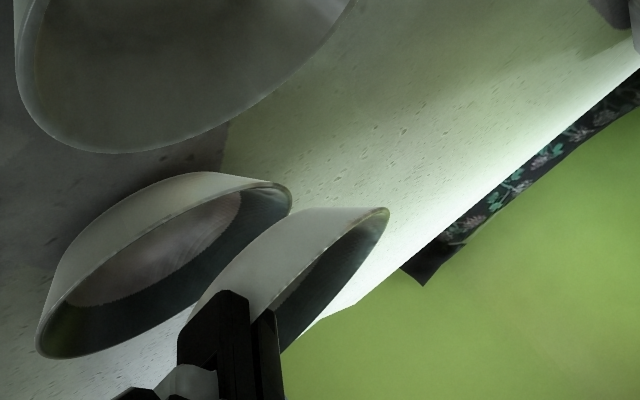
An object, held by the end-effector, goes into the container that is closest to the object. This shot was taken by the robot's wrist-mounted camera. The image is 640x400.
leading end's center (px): (247, 273)
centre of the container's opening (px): (175, 274)
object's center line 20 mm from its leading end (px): (293, 317)
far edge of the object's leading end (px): (255, 292)
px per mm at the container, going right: 3.2
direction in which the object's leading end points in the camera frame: [-0.72, -0.65, 0.23]
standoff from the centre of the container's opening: 14 mm
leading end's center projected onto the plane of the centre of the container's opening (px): (224, 239)
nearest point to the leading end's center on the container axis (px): (198, 309)
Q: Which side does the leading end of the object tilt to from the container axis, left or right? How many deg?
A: left, 11 degrees
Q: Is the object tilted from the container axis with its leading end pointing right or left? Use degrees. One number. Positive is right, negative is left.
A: -11
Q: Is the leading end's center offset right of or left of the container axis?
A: right
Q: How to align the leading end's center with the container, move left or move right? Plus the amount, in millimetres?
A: left, 19 mm
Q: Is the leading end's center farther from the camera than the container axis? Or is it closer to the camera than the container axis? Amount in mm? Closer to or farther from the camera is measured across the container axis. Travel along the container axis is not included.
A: closer, 2 mm
